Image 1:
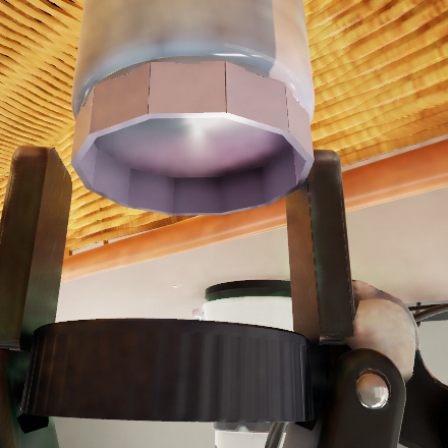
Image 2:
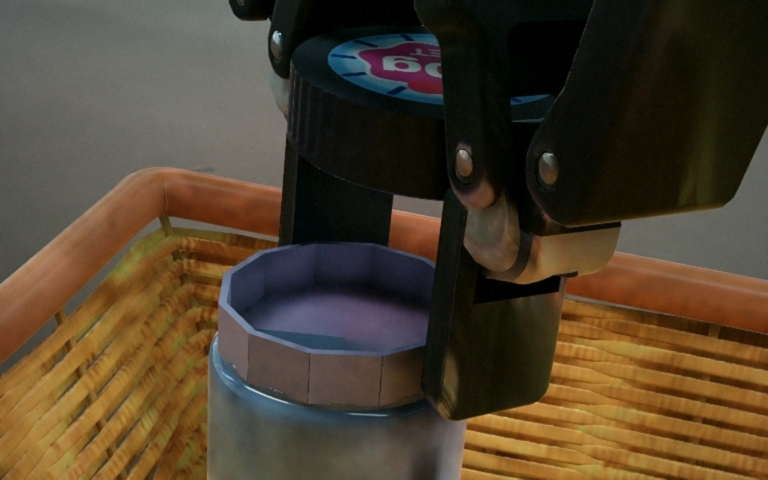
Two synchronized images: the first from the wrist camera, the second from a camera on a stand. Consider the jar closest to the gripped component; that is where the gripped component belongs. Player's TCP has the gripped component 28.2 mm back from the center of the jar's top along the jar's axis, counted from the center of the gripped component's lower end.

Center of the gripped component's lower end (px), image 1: (173, 337)
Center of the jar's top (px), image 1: (193, 175)
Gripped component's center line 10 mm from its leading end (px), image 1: (170, 393)
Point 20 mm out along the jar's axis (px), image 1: (191, 279)
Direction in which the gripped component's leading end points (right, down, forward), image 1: [0.02, -0.91, 0.42]
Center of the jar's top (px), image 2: (345, 292)
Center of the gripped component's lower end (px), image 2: (436, 142)
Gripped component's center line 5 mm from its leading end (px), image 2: (439, 115)
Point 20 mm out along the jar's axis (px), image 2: (351, 189)
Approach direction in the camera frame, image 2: [-0.07, 0.91, 0.41]
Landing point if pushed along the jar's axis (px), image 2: (422, 287)
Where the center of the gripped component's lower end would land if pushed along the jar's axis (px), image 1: (177, 202)
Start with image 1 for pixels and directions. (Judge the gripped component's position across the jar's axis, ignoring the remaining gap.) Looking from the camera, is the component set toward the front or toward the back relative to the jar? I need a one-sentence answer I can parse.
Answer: It is set toward the back.
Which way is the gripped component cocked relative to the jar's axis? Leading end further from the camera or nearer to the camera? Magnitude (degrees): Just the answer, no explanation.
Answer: 0°
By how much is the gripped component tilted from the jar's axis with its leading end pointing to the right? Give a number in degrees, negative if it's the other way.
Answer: +1
